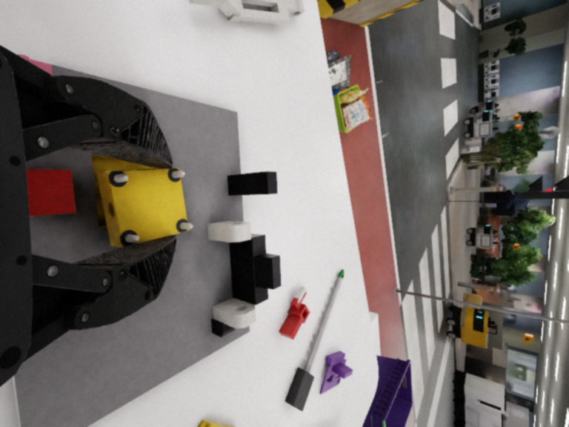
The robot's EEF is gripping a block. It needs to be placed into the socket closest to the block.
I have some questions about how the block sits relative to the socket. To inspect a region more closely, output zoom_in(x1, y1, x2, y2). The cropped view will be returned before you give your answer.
zoom_in(40, 100, 230, 290)
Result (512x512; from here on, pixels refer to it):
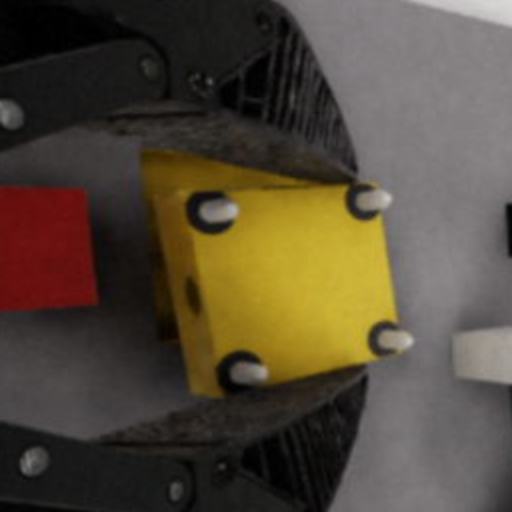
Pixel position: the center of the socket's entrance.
(254, 244)
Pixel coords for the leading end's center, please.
(270, 282)
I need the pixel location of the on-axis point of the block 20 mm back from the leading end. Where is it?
(307, 281)
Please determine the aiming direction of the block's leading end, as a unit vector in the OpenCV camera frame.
[-0.78, -0.01, 0.62]
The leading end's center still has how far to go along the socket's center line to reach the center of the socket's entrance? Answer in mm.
8.8 mm
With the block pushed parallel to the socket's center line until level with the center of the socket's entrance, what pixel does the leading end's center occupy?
(255, 282)
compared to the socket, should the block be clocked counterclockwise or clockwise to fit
clockwise
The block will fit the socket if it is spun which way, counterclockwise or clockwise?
clockwise
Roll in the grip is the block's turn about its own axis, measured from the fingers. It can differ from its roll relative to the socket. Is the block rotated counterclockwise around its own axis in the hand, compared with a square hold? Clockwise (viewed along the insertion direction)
yes
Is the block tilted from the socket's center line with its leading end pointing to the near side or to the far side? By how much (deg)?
1 degree to the near side
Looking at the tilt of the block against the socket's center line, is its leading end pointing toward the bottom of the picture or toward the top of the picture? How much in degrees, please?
1 degree down
